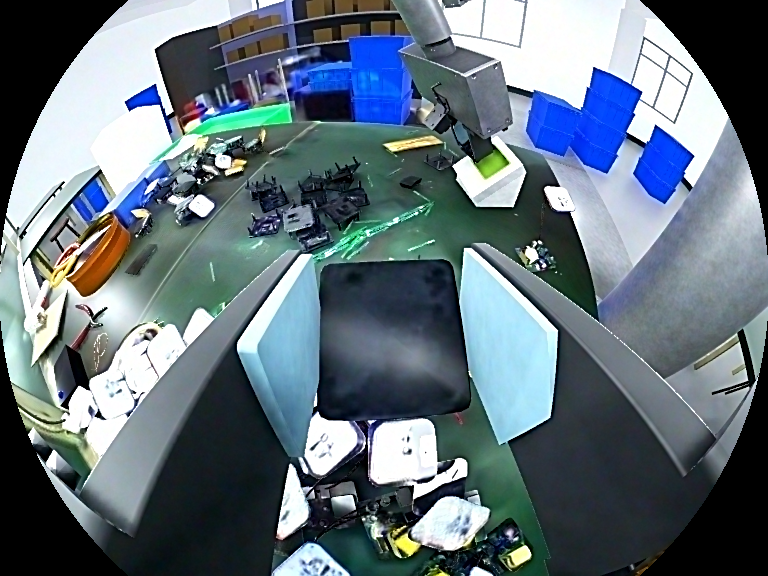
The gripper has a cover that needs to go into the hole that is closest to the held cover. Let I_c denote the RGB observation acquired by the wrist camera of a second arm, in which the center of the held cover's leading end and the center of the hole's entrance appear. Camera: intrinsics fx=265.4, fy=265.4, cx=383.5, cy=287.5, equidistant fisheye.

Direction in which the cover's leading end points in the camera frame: [0.69, 0.12, 0.72]
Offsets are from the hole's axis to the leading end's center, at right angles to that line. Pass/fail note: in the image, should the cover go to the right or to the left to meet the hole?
To the right
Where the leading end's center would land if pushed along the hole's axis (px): [480, 151]
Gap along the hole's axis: 11 mm
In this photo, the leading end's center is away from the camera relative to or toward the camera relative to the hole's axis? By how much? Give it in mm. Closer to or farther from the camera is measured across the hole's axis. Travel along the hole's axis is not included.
Away, 27 mm
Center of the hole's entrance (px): [489, 161]
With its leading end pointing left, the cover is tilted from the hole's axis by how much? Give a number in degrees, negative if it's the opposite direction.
-4
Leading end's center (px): [477, 147]
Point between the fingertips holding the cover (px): [474, 147]
